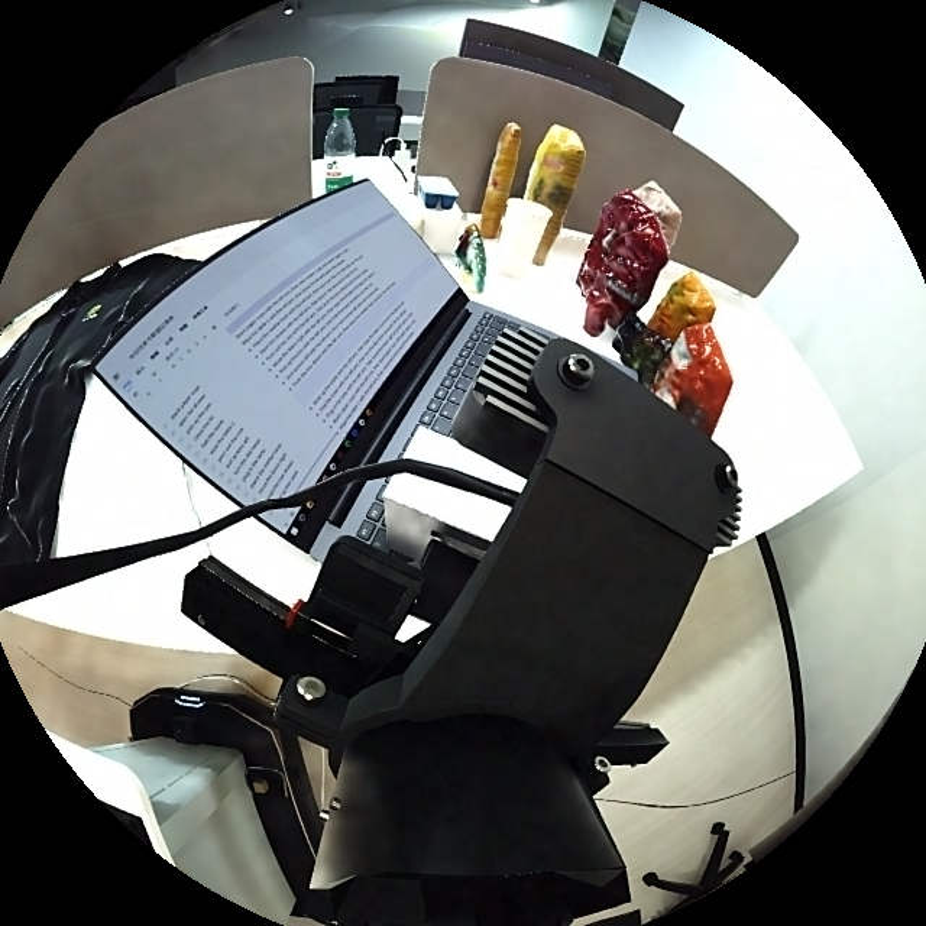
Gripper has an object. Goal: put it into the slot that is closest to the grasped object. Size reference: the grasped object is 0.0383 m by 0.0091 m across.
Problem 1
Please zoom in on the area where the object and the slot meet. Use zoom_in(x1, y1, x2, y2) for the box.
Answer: zoom_in(420, 490, 580, 650)
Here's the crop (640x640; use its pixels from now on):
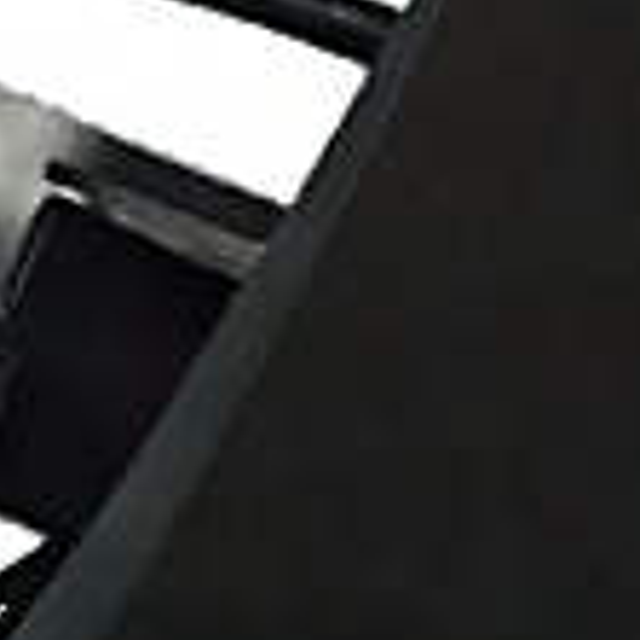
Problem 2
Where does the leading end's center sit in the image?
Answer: (172, 260)
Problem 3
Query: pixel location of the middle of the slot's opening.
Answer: (185, 226)
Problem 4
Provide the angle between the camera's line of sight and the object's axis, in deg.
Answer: 66.8°
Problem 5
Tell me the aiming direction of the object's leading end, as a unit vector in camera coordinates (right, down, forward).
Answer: [0.31, -0.73, 0.61]
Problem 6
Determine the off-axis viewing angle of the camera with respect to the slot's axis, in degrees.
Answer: 72.1°
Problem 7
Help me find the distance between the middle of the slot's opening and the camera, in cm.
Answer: 17.7 cm
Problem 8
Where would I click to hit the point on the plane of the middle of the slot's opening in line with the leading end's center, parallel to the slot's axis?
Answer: (181, 236)
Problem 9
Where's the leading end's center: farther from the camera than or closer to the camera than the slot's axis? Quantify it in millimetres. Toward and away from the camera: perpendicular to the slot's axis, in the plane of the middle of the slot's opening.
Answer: Hard to tell from this view: probably between 3.0 mm closer and 8.0 mm farther. A closer look or another angle would help.
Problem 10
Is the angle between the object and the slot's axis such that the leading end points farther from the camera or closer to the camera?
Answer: farther
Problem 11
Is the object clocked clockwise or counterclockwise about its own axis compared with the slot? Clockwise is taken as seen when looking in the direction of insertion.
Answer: clockwise
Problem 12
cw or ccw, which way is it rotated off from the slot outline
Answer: cw
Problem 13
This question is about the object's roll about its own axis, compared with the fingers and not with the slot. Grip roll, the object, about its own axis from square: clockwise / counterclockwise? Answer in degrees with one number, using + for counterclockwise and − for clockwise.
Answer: -0.5
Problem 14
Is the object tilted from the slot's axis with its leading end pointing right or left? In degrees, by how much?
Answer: left, 0.7°
